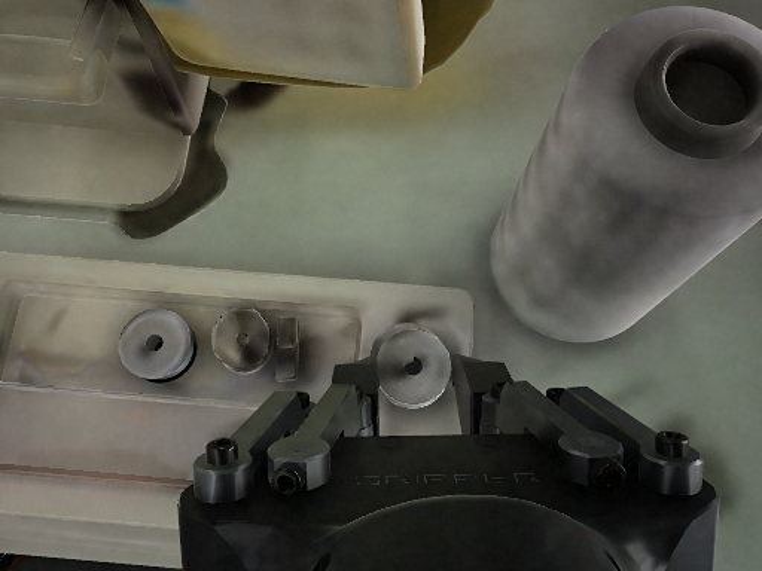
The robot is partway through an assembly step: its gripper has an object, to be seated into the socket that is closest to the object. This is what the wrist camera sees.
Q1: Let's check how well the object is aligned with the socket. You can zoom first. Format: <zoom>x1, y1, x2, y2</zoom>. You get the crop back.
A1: <zoom>320, 280, 510, 470</zoom>
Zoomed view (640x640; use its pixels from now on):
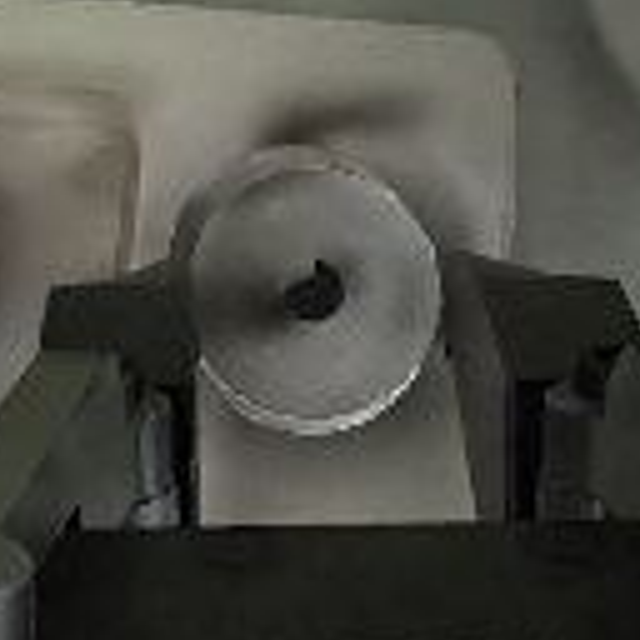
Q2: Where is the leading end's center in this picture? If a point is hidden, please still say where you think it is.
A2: [308, 310]
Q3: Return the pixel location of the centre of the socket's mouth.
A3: [293, 270]
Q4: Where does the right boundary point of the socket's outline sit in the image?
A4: [424, 271]
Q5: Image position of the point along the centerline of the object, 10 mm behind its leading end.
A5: [312, 292]
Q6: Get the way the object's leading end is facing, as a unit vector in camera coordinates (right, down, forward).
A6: [0.00, 0.30, 0.95]
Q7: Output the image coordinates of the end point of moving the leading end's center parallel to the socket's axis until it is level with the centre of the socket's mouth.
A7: [307, 313]
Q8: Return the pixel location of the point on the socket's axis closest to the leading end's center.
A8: [294, 267]
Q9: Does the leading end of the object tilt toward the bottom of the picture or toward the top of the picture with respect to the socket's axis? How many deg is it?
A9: 0°
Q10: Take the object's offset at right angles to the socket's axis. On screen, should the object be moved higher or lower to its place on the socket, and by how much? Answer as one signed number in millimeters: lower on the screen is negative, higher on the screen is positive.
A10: +4.5 mm
